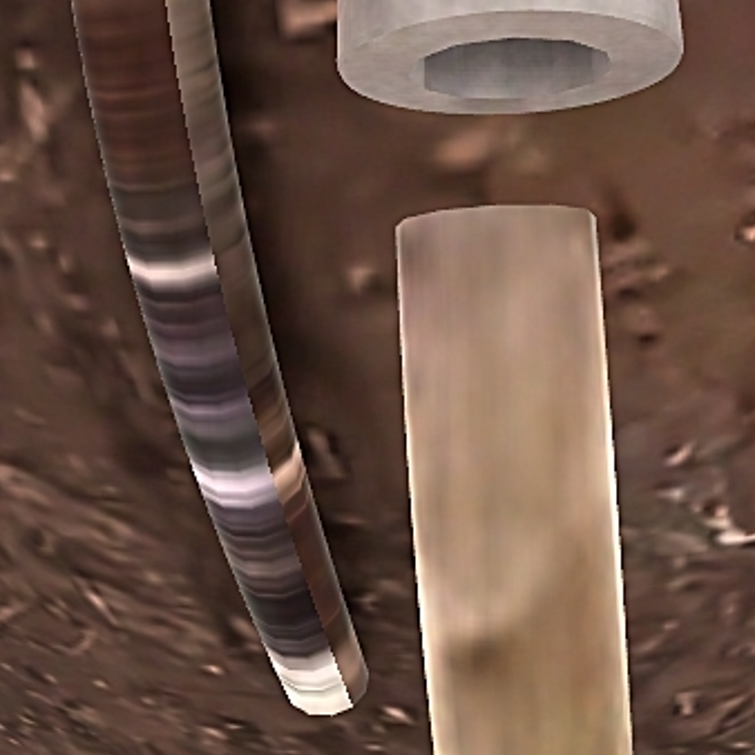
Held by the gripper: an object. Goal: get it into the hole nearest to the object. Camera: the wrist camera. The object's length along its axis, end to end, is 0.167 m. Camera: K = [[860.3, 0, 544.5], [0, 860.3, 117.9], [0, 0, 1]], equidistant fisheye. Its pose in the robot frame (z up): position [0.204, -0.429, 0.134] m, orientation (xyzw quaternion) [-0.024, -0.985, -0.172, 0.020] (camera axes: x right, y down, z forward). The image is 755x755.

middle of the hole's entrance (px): (511, 71)
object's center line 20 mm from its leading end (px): (509, 439)
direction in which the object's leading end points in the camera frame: [-0.07, -0.96, 0.27]
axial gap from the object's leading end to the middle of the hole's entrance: 14 mm
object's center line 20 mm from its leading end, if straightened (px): (508, 439)
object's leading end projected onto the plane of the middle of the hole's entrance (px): (488, 74)
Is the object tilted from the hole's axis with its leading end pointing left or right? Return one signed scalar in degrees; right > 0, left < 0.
0
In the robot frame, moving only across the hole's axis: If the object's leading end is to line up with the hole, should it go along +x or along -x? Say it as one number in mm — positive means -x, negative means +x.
2
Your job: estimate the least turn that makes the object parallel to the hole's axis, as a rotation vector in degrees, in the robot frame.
[-2, 0, 0]
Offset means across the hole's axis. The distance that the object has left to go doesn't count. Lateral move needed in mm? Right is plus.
2 mm
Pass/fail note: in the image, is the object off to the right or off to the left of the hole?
Off to the left
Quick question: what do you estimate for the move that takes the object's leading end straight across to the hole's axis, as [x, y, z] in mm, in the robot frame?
[-2.1, -0.2, 0.3]
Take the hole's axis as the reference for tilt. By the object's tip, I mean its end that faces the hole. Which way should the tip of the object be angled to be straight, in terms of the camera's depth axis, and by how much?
Toward the camera, 2°
